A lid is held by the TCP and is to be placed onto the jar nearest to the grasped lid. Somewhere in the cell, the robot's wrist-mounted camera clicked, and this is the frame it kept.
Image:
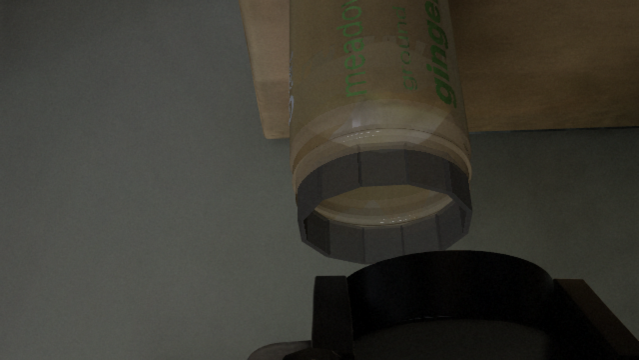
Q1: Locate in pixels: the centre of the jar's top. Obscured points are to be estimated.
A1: (384, 226)
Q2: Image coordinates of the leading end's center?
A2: (442, 295)
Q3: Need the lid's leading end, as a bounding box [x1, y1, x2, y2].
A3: [335, 249, 553, 330]
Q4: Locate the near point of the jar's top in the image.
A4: (378, 181)
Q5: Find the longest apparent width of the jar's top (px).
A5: 173 px
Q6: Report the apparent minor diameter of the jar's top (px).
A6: 82 px
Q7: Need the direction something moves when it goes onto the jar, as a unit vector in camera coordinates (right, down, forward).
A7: [-0.02, -0.85, 0.53]
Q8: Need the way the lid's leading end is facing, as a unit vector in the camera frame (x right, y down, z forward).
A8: [0.00, -0.86, 0.50]
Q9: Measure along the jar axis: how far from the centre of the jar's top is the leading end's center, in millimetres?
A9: 19 mm
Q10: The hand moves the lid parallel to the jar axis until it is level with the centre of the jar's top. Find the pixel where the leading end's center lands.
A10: (434, 220)
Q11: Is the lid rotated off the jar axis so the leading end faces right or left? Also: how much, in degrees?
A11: right, 1°
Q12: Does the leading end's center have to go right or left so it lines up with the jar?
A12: left
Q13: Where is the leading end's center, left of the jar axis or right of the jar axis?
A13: right
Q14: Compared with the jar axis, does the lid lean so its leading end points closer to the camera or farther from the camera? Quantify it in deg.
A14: closer, 1°
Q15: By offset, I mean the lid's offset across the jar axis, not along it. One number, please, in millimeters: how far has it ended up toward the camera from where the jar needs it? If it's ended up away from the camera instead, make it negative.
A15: +1 mm
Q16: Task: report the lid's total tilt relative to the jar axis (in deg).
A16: 2°
